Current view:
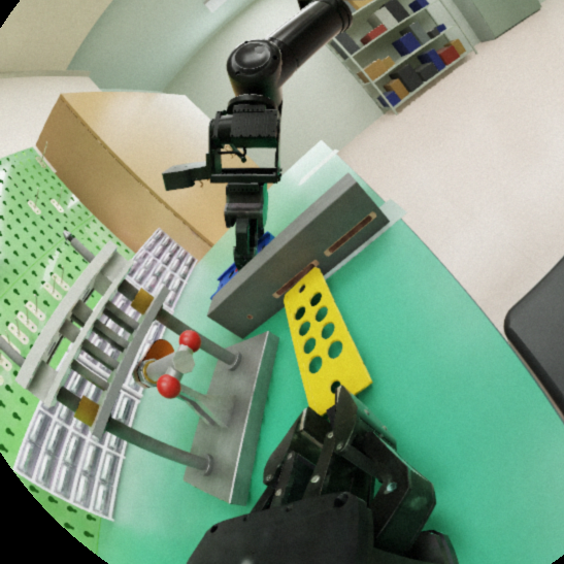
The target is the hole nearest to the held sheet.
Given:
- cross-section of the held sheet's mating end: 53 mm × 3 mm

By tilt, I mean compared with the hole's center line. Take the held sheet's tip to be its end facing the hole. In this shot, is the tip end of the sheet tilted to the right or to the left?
It's tilted to the left.

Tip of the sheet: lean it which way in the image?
Right

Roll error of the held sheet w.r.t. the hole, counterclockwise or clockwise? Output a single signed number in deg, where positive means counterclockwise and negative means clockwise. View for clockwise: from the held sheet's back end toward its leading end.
0

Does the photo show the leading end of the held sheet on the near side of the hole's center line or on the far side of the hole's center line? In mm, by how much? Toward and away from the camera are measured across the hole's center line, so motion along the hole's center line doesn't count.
4.7 mm to the near side

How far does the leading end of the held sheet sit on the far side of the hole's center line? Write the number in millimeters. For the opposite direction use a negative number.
-4.7

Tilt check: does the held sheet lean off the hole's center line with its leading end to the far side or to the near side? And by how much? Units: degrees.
1° to the far side

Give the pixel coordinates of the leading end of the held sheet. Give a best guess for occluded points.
(300, 281)

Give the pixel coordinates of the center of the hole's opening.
(295, 280)

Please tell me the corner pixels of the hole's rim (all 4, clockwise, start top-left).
(275, 292), (311, 262), (315, 266), (279, 295)

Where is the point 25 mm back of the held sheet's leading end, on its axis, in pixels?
(304, 295)

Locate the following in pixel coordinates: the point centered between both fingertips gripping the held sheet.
(337, 411)

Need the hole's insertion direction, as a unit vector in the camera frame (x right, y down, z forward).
[-0.14, -0.46, 0.88]

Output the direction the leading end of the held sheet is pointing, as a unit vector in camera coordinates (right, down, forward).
[-0.27, -0.43, 0.86]

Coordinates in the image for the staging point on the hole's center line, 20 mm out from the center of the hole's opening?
(295, 291)

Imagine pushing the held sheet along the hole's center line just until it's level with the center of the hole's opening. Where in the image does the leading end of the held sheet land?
(299, 276)
